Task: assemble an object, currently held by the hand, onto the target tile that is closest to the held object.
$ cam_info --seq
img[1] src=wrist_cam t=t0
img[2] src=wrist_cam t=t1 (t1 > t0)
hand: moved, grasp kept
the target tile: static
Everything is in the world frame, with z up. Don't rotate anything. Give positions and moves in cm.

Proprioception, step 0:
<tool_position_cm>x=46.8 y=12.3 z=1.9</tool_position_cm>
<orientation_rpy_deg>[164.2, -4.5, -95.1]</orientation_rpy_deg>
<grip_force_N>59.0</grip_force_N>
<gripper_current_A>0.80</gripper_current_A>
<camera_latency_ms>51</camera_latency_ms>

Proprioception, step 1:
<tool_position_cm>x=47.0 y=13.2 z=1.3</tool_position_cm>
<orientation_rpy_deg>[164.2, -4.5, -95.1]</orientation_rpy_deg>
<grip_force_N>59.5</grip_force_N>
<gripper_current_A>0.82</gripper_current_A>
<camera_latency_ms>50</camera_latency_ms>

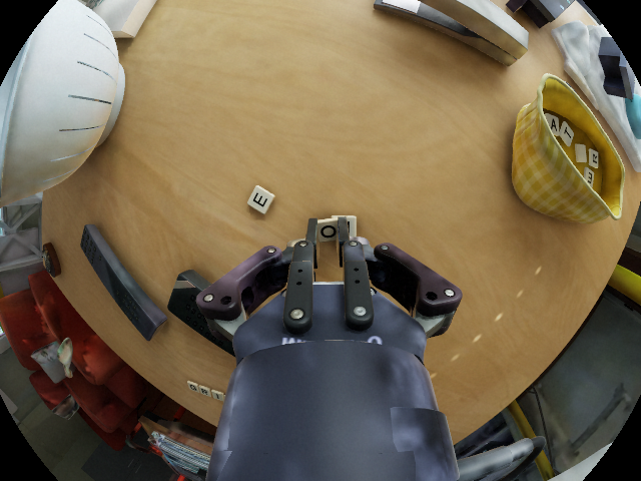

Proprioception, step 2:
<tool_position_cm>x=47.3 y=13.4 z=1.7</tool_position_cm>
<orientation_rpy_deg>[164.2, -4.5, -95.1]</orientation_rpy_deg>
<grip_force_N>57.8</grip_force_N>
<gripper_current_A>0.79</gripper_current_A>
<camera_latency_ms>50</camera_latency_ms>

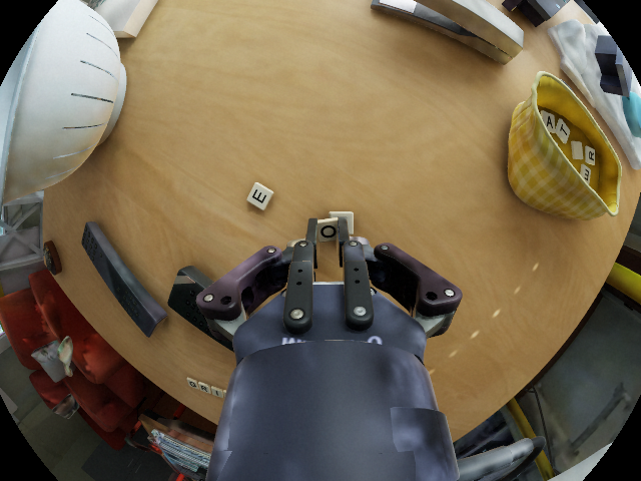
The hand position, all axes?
x=47.3 y=13.4 z=1.7
